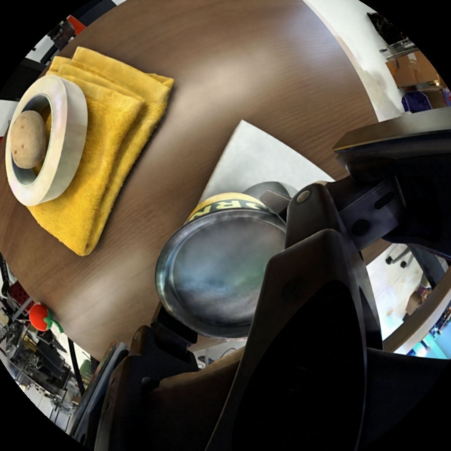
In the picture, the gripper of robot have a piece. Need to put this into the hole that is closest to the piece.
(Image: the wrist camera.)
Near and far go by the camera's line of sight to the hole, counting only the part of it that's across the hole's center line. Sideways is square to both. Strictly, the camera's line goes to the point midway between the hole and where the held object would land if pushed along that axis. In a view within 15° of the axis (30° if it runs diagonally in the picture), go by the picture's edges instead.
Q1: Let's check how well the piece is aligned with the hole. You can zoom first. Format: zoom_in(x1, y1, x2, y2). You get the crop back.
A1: zoom_in(120, 120, 380, 380)
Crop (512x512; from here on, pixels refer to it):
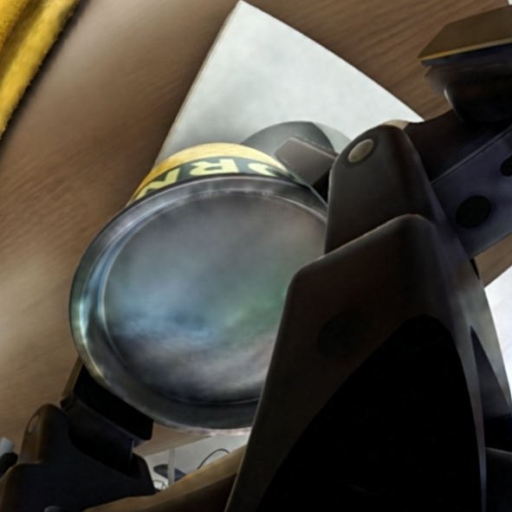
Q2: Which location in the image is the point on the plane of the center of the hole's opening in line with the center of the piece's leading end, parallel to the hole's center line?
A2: [218, 231]
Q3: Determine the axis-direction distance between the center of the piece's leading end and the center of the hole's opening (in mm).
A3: 4 mm
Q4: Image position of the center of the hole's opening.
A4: [296, 211]
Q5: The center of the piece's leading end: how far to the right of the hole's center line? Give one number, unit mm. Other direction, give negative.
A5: -28
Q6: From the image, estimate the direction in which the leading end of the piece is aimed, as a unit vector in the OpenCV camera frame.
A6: [-0.02, -0.30, 0.96]
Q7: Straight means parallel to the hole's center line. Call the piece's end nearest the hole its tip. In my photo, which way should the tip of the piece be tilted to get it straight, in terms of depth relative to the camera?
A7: Toward the camera
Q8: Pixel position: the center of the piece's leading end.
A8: [219, 236]
